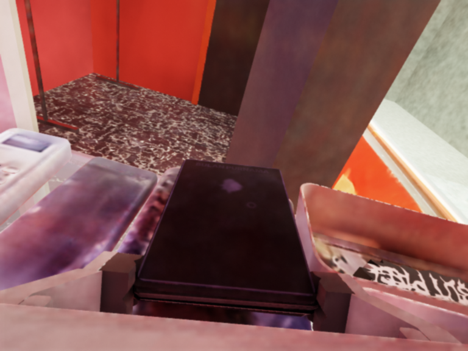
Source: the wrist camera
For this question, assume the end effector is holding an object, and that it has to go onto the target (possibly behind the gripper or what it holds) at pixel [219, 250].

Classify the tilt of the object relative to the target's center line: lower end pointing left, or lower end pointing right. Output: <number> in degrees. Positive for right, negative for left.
8.6

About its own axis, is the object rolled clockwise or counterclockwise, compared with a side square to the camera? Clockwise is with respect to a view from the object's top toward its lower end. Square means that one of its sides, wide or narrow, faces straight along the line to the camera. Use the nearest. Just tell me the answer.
counterclockwise

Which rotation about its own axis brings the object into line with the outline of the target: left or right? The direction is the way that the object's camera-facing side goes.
left

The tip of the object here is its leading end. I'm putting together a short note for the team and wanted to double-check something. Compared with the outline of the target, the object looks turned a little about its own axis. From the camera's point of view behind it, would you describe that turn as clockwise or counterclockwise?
Counterclockwise

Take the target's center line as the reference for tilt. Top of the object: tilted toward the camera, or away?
Away

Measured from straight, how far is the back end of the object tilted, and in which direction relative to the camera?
2.8°, away from the camera
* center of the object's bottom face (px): (228, 222)
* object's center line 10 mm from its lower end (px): (230, 206)
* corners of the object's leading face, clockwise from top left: (180, 170), (278, 180), (314, 317), (128, 302)
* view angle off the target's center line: 40.7°
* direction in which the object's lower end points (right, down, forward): [-0.11, 0.86, 0.49]
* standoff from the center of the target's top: 23.2 mm
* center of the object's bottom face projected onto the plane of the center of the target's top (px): (218, 251)
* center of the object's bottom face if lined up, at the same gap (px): (228, 221)
